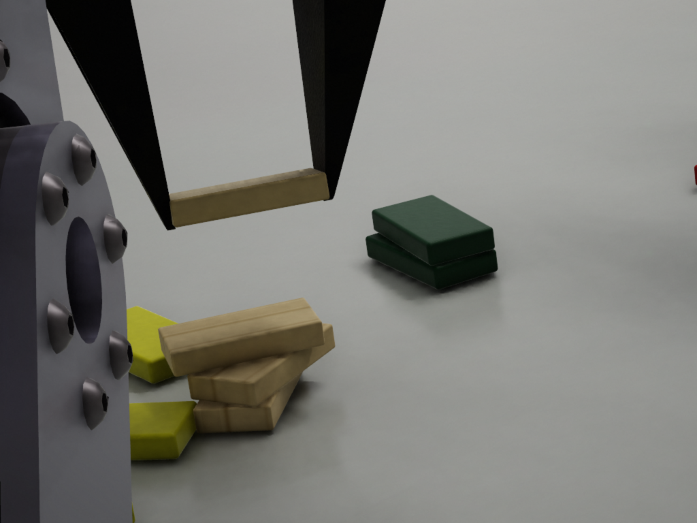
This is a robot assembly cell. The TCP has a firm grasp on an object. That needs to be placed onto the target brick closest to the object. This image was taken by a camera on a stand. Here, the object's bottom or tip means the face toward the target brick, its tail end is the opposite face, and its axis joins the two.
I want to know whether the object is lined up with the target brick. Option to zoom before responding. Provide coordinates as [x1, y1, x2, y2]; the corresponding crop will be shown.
[50, 10, 450, 410]
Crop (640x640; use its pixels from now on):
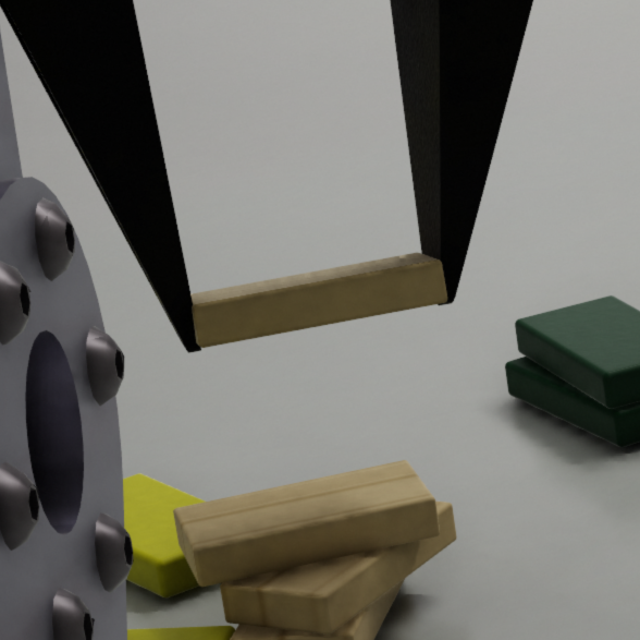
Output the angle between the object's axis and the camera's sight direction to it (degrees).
84
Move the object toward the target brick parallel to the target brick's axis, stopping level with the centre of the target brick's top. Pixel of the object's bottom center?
[343, 496]
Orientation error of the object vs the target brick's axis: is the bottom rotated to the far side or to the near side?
near side
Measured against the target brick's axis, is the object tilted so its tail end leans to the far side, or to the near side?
far side
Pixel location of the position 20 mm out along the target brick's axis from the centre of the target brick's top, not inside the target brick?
[284, 386]
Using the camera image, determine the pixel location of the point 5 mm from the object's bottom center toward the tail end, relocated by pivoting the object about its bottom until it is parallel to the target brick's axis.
[311, 290]
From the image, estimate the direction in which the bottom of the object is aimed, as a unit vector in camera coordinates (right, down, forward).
[0.16, 0.98, 0.13]
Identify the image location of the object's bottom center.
[316, 320]
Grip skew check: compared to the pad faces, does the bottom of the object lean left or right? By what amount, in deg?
0°
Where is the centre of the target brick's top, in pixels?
[302, 502]
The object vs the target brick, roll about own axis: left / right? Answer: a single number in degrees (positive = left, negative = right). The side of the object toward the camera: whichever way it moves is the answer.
+2
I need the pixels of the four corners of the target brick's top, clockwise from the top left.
[170, 507], [407, 457], [437, 497], [192, 549]
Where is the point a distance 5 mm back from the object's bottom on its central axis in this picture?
[310, 289]
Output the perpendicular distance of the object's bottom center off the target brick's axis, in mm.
6.6
